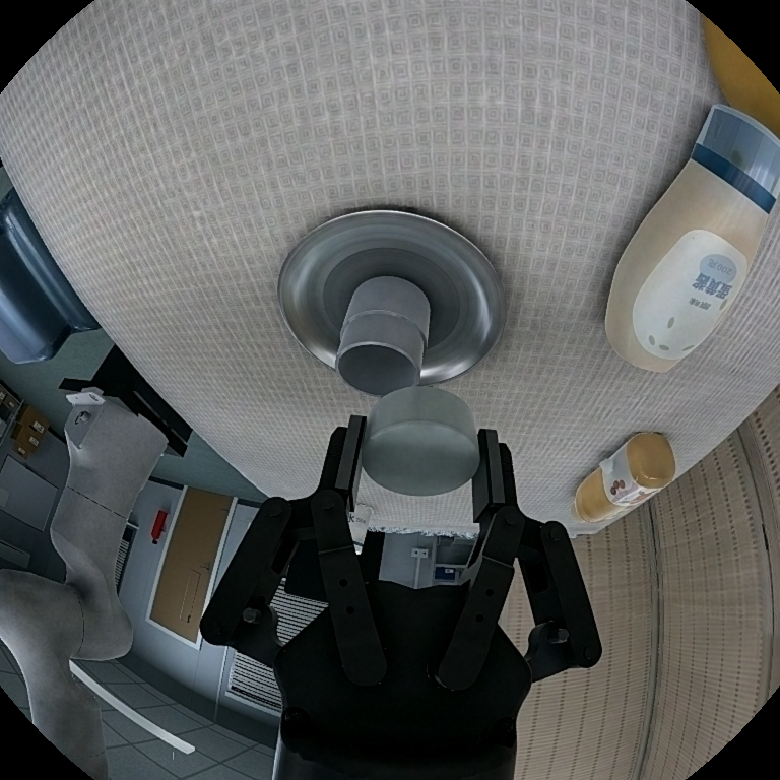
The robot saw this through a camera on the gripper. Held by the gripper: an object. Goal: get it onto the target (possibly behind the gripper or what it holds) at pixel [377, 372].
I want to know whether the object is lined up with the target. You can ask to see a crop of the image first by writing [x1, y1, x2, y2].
[250, 260, 520, 530]
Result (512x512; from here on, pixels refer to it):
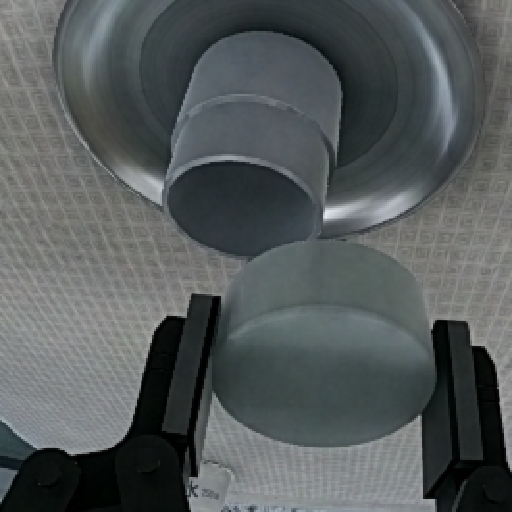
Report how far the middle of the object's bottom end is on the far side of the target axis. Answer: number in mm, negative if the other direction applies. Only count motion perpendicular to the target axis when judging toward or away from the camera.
1.6
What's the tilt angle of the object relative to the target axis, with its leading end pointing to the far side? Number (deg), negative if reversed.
14
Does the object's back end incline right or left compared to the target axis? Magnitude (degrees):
right, 2°
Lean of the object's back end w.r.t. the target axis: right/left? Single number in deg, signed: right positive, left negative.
2
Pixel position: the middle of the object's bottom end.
x=324, y=318
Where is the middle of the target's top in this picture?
x=241, y=213
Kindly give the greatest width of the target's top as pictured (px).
164 px
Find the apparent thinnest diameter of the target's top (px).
101 px
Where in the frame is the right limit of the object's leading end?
x=424, y=330
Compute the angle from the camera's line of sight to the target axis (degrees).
52°
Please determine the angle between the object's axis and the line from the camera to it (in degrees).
46°
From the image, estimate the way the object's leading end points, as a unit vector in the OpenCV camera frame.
[0.09, -0.64, 0.76]
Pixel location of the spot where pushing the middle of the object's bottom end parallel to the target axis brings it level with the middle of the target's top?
x=333, y=230
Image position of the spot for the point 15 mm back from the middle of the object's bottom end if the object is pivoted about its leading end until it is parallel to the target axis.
x=319, y=373
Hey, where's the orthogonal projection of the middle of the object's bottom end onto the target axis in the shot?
x=223, y=300
